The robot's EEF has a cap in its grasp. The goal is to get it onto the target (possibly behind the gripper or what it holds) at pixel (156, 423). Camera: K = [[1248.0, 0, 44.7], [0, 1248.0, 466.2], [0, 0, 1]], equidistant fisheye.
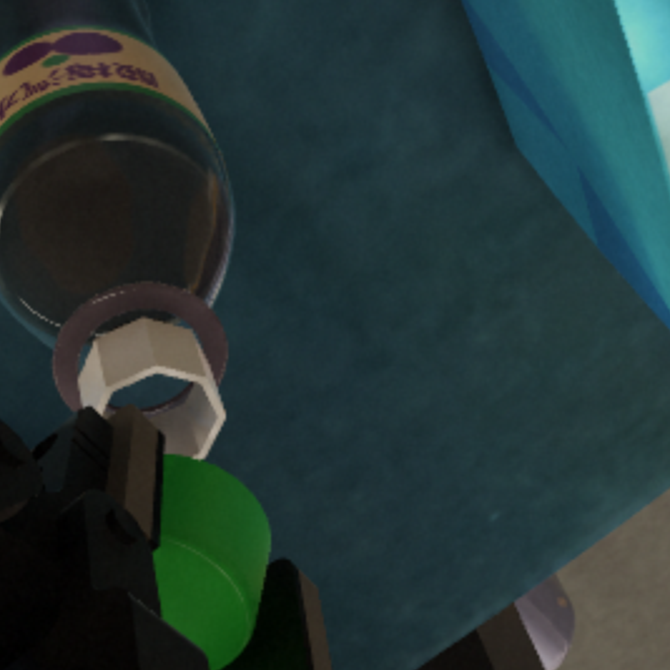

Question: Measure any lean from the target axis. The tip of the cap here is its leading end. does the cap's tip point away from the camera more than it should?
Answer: yes
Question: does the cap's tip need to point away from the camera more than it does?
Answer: no
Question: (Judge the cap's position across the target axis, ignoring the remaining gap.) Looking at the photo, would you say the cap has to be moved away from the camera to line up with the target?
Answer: Yes
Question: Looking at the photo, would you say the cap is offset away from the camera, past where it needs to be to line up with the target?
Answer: No
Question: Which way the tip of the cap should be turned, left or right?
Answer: It should be turned to the left.
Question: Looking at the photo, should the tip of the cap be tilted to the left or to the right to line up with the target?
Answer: To the left.
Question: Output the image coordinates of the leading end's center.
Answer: (175, 533)
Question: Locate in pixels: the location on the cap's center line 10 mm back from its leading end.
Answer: (163, 573)
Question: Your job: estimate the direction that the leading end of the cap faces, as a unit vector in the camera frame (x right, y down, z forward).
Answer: [0.26, -0.57, 0.78]
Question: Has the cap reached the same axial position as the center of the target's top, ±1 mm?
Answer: No
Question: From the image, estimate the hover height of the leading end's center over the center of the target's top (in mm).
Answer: 32.1 mm
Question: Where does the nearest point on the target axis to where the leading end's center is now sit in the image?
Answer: (187, 543)
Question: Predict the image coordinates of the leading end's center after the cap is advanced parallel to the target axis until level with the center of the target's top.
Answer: (146, 413)
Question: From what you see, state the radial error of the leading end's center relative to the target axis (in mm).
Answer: 3.2 mm
